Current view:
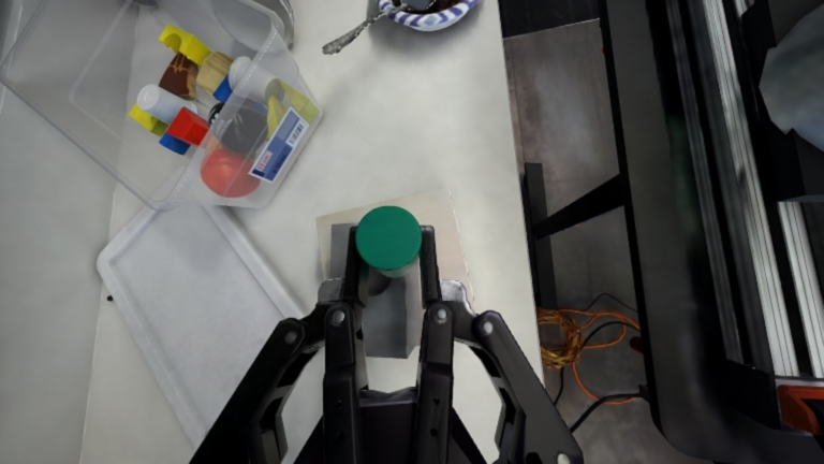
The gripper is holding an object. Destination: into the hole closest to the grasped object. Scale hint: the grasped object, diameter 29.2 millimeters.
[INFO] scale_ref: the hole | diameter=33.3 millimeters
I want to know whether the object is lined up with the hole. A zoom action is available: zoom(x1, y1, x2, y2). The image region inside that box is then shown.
zoom(260, 100, 480, 320)
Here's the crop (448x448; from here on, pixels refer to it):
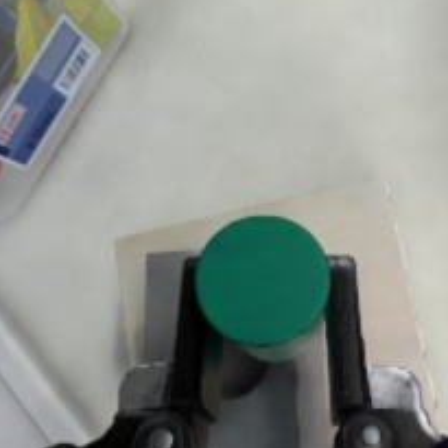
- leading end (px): [275, 316]
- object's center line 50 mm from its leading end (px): [265, 287]
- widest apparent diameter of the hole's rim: 98 px
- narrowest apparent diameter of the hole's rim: 91 px
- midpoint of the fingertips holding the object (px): [268, 274]
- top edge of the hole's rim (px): [227, 301]
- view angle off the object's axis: 8 degrees
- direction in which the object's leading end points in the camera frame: [-0.02, 0.23, 0.97]
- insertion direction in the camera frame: [0.20, 0.14, 0.97]
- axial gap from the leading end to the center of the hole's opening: 5.4 mm
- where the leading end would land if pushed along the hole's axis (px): [279, 317]
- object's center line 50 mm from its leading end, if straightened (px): [218, 306]
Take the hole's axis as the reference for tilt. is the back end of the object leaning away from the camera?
no
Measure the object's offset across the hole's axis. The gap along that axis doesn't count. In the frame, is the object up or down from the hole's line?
It's up from the line in the frame.
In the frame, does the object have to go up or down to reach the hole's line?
It has to go down in the frame.
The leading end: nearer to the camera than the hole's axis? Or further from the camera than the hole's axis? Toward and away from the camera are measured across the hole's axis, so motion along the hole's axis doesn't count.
nearer
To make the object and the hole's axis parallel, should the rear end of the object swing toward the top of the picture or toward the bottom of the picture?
down
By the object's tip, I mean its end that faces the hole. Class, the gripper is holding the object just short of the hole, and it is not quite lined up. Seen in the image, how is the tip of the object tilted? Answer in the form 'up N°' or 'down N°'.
down 6°
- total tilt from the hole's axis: 14 degrees
